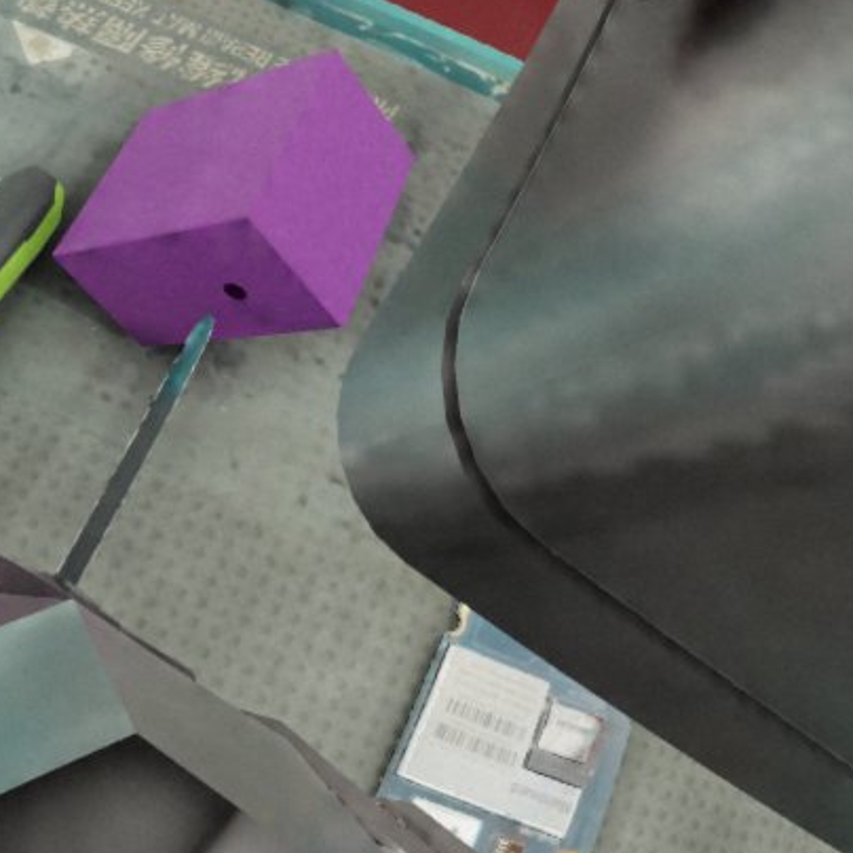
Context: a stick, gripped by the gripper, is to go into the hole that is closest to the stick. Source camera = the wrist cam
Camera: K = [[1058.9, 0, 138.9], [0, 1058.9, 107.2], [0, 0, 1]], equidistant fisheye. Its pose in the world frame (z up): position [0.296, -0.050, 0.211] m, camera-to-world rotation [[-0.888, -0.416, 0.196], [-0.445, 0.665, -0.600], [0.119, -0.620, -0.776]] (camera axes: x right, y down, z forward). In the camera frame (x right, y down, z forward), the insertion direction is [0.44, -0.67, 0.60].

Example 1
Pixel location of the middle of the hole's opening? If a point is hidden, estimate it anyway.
[235, 291]
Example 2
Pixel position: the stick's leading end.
[209, 318]
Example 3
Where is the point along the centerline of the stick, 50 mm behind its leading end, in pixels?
[92, 532]
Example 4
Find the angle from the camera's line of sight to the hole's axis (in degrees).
59°
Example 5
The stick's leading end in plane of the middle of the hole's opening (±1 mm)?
No
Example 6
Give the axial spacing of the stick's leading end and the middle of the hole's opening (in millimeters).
6.5 mm
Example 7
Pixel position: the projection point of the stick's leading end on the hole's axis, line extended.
[221, 318]
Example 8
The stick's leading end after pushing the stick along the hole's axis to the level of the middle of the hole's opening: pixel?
[223, 291]
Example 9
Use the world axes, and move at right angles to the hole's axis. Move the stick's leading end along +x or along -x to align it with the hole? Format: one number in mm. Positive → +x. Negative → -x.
-2.1
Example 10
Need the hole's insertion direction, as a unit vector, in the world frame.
[0.00, -1.00, 0.00]
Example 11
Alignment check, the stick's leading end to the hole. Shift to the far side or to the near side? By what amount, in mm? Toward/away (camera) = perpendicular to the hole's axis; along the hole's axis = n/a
Near side, 2.1 mm
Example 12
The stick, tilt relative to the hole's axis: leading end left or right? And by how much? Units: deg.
0°
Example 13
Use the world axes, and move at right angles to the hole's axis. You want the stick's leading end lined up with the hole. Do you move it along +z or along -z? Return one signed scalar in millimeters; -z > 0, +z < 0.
-2.0
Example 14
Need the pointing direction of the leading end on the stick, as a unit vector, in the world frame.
[0.01, -0.98, -0.17]
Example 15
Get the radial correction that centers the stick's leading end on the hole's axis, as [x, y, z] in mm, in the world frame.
[-2.1, 0.0, 2.0]
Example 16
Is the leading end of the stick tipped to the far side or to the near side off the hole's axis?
Far side
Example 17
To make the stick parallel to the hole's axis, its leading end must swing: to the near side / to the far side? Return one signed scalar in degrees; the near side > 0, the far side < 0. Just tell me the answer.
10
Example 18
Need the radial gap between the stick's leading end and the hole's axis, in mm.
2.9 mm
